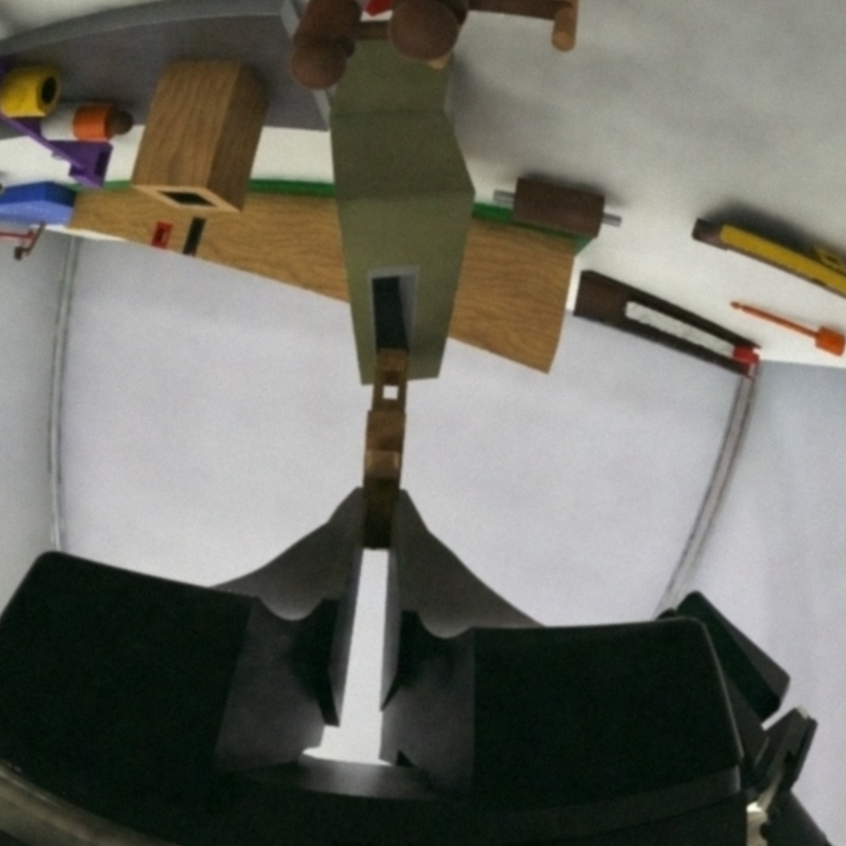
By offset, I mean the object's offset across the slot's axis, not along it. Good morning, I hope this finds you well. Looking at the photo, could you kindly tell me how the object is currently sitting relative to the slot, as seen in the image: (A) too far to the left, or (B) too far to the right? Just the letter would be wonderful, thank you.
A
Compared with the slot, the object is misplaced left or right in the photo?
Left
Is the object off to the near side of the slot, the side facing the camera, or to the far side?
far
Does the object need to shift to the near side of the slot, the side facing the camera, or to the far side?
near
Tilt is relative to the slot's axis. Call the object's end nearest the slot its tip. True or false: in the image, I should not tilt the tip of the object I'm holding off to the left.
False
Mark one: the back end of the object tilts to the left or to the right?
left
